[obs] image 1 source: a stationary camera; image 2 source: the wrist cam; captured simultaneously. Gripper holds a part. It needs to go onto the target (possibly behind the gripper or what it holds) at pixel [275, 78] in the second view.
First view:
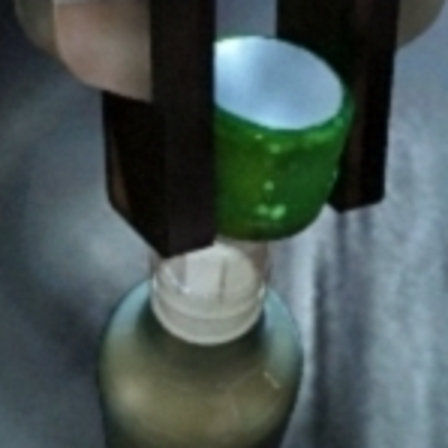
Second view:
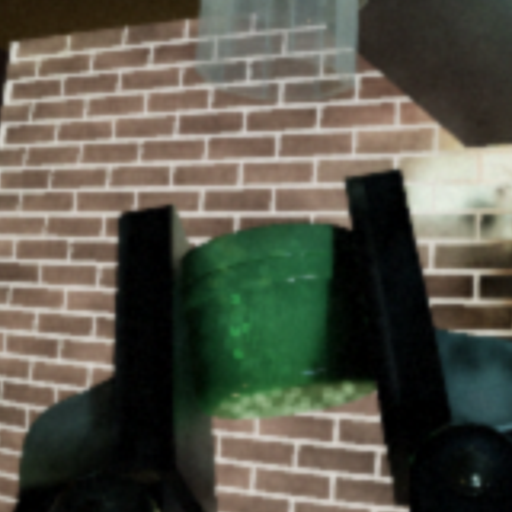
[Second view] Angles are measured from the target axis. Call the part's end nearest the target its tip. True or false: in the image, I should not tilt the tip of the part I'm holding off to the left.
True
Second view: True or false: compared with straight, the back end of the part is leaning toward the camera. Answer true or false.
true
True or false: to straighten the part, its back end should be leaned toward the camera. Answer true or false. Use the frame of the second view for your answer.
false
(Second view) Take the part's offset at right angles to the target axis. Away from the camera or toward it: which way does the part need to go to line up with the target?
toward
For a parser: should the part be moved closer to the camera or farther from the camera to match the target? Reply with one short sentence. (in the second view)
It should be moved closer to the camera.
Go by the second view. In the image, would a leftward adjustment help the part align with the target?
Yes
